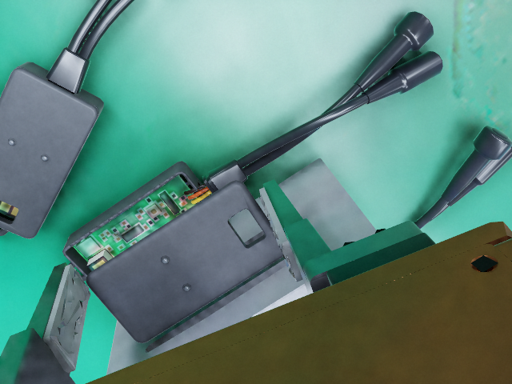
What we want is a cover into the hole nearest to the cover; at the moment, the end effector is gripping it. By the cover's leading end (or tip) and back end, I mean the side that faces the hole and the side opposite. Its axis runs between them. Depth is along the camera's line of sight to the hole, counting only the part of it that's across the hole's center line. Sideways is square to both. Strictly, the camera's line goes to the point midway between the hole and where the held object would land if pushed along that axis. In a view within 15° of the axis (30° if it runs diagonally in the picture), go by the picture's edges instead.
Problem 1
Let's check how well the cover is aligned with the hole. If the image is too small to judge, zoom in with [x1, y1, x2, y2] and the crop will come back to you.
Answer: [100, 144, 340, 384]
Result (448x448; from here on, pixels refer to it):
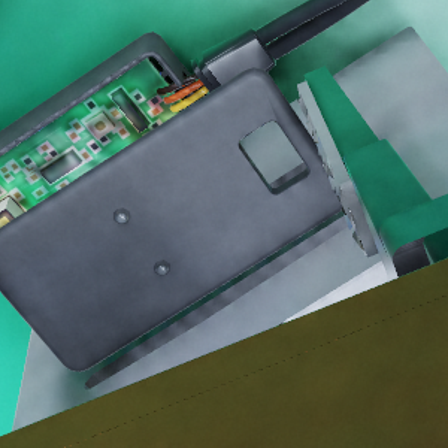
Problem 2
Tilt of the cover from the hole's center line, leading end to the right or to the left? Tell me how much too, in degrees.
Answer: left, 3.4 deg
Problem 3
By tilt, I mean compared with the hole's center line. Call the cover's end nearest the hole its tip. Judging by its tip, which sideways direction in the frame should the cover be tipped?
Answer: Right
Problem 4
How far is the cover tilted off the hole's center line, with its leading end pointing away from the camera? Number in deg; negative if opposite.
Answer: -5.5
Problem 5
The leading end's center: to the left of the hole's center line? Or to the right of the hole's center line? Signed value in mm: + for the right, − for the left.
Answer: 0.0
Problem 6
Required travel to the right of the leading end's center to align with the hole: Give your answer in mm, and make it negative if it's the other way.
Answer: 0.0
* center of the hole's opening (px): (221, 301)
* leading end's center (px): (213, 291)
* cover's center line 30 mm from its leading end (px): (126, 177)
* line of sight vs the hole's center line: 59.1 deg
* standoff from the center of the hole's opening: 2.7 mm
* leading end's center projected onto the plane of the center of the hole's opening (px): (220, 300)
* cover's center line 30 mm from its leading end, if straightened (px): (122, 187)
